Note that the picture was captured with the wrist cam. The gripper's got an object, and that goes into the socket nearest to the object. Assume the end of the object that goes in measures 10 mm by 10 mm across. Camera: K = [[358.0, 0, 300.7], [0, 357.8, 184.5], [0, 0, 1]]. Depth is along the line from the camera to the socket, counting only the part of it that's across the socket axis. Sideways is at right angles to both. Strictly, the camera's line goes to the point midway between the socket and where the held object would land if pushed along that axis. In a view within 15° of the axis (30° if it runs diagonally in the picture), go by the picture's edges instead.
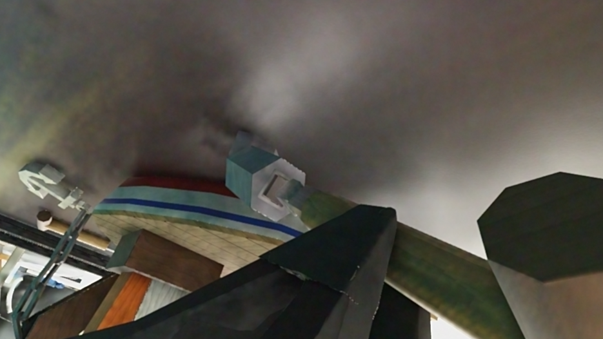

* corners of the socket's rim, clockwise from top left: (275, 172), (295, 185), (282, 207), (260, 195)
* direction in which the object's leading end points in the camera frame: [-0.46, -0.21, 0.86]
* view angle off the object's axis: 29 degrees
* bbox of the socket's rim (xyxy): [260, 172, 295, 207]
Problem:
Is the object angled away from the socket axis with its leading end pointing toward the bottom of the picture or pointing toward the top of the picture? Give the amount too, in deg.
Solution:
1 degree down
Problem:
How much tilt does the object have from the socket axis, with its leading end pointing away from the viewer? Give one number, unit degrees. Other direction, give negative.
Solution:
-1
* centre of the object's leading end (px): (287, 193)
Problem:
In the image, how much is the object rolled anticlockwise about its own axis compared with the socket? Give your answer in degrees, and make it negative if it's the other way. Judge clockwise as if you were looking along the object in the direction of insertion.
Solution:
-18
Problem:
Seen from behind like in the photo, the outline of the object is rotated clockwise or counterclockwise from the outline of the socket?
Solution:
clockwise
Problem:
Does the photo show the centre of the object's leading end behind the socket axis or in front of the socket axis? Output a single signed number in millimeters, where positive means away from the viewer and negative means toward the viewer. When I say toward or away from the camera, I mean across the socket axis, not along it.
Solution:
+2
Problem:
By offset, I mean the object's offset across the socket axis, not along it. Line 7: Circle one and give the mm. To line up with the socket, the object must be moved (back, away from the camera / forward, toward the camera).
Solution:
Forward, toward the camera, 2 mm
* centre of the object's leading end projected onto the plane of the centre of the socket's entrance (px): (284, 191)
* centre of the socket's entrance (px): (278, 190)
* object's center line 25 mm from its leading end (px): (317, 210)
